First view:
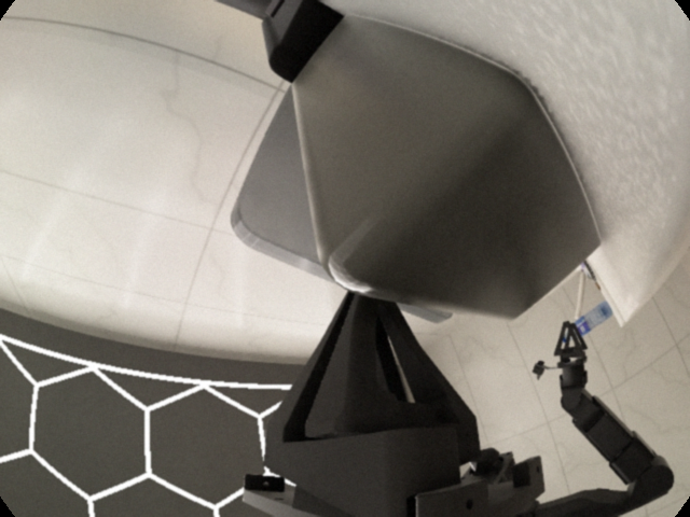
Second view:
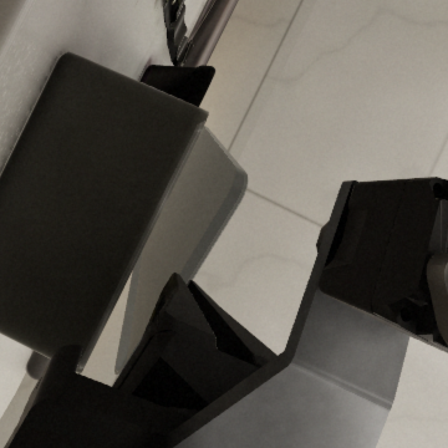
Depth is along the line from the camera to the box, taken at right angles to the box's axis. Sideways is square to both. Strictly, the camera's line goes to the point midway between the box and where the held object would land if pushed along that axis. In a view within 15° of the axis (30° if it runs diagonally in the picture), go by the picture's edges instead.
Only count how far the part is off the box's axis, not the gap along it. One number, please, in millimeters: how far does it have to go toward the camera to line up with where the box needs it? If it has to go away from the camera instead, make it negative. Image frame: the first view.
+19.1 mm

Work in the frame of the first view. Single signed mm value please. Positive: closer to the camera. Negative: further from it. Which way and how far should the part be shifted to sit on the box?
19.1

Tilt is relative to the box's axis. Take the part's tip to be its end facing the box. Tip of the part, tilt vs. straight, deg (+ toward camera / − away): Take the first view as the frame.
3°

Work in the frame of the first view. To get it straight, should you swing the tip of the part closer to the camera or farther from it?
farther

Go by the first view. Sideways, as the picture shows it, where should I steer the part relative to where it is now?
Further right

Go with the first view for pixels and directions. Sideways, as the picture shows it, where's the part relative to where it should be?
Too far left

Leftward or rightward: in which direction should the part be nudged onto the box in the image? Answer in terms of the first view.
Rightward

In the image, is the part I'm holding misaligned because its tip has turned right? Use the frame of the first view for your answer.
Yes

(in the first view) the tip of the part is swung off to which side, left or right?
right

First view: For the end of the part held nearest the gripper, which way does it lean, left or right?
left
